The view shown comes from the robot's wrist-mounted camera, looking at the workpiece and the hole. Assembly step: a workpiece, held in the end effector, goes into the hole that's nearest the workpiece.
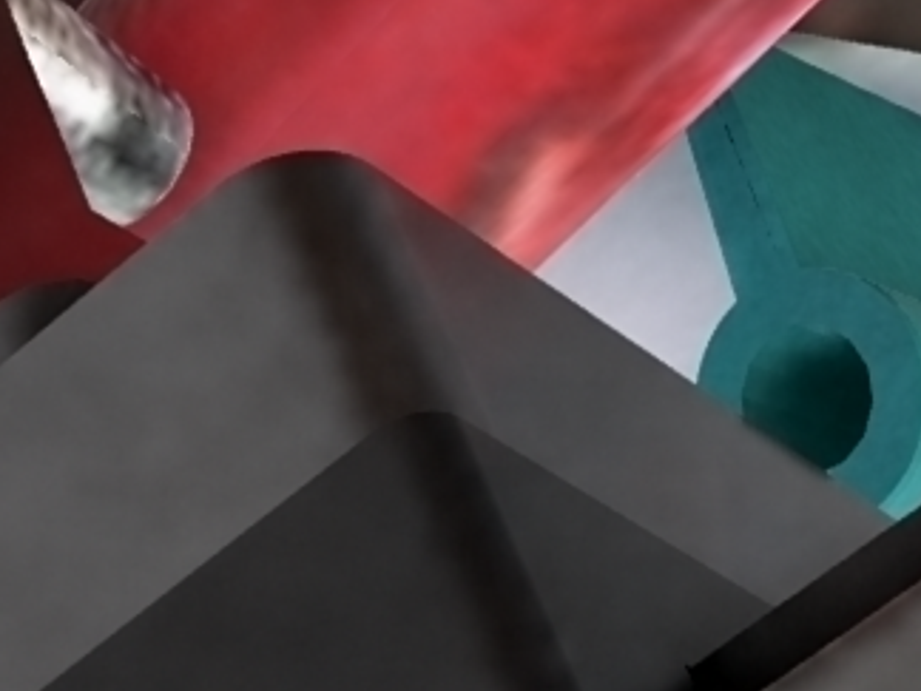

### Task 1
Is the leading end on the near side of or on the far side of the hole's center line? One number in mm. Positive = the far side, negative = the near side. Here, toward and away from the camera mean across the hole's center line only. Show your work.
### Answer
Leading end at (135, 162), hole at (805, 398)
Gap along the axis ≈ 58.4 mm
Pushed straight in, it lands at (762, 381)
Its miss has a component of 46.3 px to the far side
Scale that way ≈ 12.97 px/mm
Offset = 46.3 / 12.97 = 3.6 mm
Answer: 3.6
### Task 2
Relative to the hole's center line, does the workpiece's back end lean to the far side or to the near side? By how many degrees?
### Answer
far side, 4°
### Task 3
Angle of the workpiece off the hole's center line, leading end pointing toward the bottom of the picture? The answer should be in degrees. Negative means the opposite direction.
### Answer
15
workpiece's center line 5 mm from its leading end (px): (74, 116)
